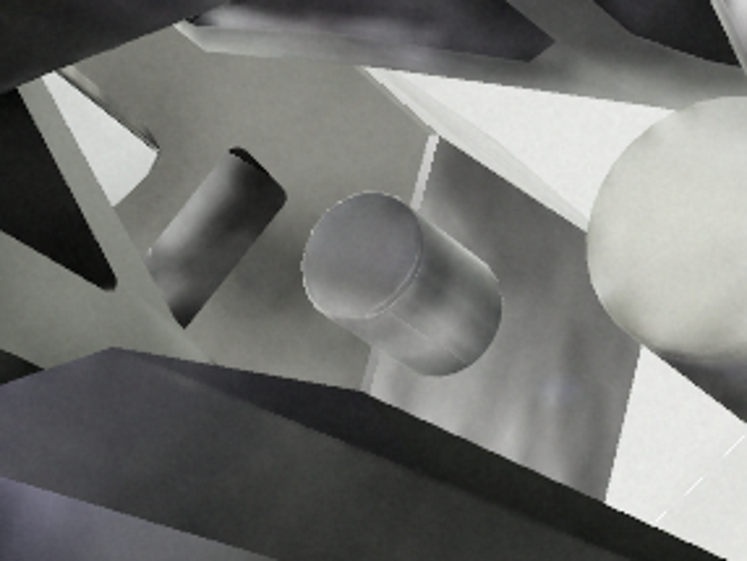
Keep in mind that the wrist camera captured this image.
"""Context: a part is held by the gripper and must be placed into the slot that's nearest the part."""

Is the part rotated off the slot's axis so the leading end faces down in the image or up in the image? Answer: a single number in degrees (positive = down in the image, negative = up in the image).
+7

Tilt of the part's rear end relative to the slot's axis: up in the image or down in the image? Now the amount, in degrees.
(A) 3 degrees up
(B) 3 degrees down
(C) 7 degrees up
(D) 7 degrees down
C

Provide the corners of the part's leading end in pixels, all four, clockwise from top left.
(48, 228), (156, 131), (169, 156), (60, 254)

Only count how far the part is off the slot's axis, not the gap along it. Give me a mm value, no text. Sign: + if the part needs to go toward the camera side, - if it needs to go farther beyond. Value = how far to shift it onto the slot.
4.5

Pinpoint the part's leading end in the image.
(108, 193)

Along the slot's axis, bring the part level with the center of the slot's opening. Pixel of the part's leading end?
(164, 222)

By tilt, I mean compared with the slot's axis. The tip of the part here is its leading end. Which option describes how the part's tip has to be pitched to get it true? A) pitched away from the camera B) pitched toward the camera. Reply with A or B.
A

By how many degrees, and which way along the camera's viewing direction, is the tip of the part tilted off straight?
3° toward the camera

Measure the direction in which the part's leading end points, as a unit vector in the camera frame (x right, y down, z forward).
[0.61, 0.50, 0.61]

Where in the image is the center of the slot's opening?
(195, 252)

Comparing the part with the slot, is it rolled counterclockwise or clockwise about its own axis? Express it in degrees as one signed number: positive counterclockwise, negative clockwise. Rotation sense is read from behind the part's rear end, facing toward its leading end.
-9

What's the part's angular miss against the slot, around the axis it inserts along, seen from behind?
9 degrees clockwise

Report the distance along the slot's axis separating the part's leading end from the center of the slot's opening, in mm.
6.6 mm

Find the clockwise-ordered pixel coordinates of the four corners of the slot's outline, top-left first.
(236, 139), (291, 196), (154, 367), (105, 305)
